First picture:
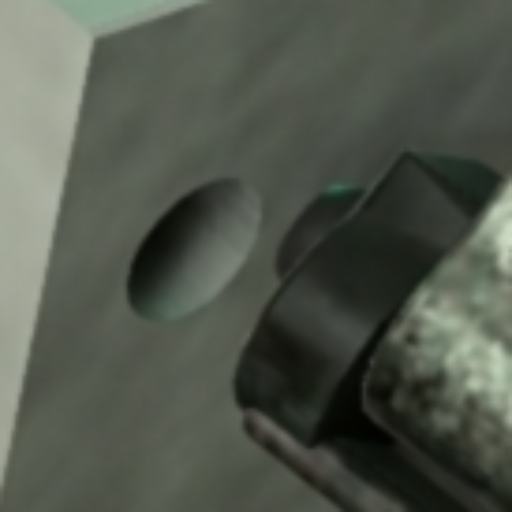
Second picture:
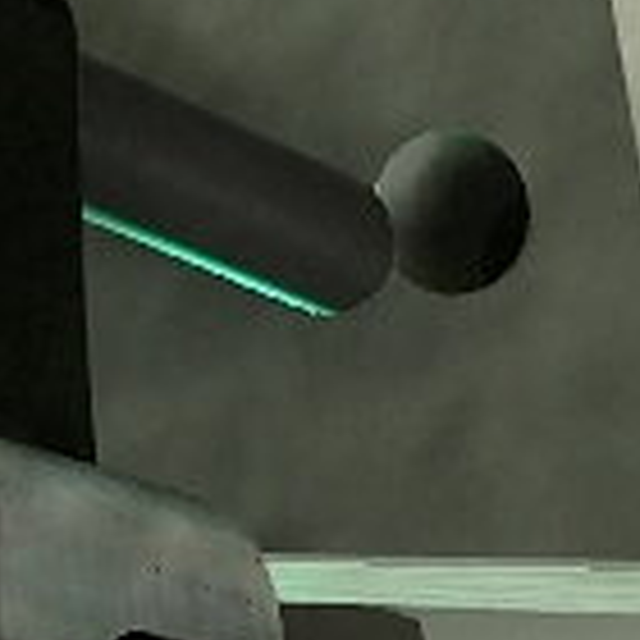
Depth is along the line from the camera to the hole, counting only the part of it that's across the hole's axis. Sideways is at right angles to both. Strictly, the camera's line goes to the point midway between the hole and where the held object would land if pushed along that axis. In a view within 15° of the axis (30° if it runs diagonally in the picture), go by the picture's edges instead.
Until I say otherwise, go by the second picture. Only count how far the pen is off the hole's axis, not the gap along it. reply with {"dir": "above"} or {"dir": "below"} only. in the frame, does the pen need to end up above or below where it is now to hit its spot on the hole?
{"dir": "above"}
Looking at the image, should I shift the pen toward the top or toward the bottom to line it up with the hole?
Shift it toward the top of the image.
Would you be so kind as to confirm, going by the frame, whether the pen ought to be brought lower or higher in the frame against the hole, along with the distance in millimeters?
Higher, 5.2 mm
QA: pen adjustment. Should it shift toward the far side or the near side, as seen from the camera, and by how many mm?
Near side, 2.3 mm
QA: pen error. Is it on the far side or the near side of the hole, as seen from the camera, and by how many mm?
Far side, 2.3 mm
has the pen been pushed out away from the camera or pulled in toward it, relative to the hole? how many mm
pushed out away from the camera, 2.3 mm
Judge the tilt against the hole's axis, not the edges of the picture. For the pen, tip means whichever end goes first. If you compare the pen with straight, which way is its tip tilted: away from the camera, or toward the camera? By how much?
Toward the camera, 13 degrees
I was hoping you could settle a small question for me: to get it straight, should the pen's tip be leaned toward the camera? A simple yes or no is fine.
No
